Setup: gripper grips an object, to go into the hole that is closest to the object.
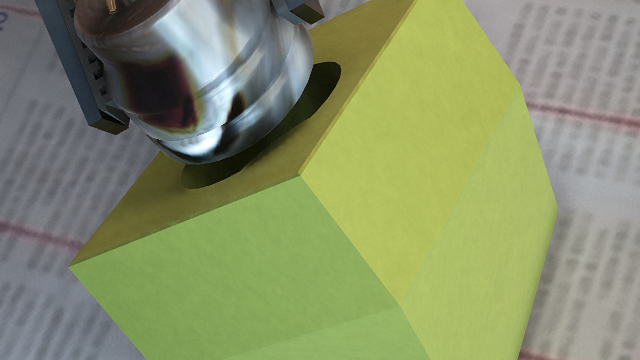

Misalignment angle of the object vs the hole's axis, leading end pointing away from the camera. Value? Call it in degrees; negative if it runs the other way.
20
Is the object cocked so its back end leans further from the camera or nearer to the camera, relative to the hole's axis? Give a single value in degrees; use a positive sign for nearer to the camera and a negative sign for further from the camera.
20
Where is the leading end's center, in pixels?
(235, 91)
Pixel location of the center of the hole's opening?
(259, 123)
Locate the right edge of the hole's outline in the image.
(338, 63)
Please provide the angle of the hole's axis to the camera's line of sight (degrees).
74
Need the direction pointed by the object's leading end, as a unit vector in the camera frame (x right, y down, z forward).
[0.51, 0.59, 0.62]
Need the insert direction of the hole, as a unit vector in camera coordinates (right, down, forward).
[0.57, 0.75, 0.32]
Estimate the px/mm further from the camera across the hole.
1.2
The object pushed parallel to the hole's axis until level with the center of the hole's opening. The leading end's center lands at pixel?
(259, 122)
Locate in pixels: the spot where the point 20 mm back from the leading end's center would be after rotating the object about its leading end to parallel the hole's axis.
(182, 21)
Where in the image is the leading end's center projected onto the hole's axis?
(235, 92)
